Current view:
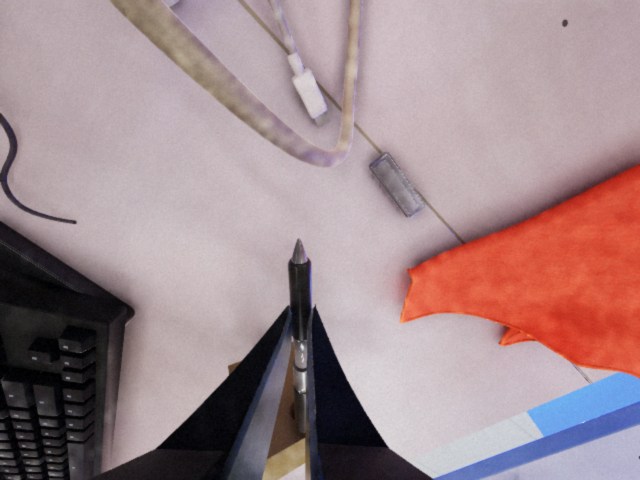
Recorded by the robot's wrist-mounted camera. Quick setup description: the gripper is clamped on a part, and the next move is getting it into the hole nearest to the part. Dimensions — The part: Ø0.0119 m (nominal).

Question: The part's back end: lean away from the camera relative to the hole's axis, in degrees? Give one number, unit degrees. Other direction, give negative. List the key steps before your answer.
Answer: Leading end at (304, 423)
50 mm back along its center line: (303, 371)
If it were straight, that would be at (303, 371)
The difference has a component of 0.3 px further from the camera
At about 1.74 px/mm, that's 0.3 / 1.74 = 0.2 mm
Its back end leans asin(0.2 / 50) = 0° that way
So: 0

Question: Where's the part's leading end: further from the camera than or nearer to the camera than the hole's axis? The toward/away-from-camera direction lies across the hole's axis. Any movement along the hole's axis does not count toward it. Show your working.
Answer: Leading end at (304, 423), hole at (300, 409)
Gap along the axis ≈ 0.6 mm
Pushed straight in, it lands at (304, 423)
Its miss has a component of 14.0 px nearer to the camera
Scale that way ≈ 1.72 px/mm
Offset = 14.0 / 1.72 = 8.1 mm
So: Nearer

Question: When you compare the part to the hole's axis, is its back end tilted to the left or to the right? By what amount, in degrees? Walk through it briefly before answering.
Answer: Leading end at (304, 423)
50 mm back along its center line: (303, 371)
If it were straight, that would be at (303, 371)
The difference has a component of 0.9 px to the left
At about 1.84 px/mm, that's 0.9 / 1.84 = 0.5 mm
Its back end leans asin(0.5 / 50) = 1° that way, so its leading end points to the right
So: Left, 1 degree
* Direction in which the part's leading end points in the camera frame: [-0.01, 0.91, 0.42]
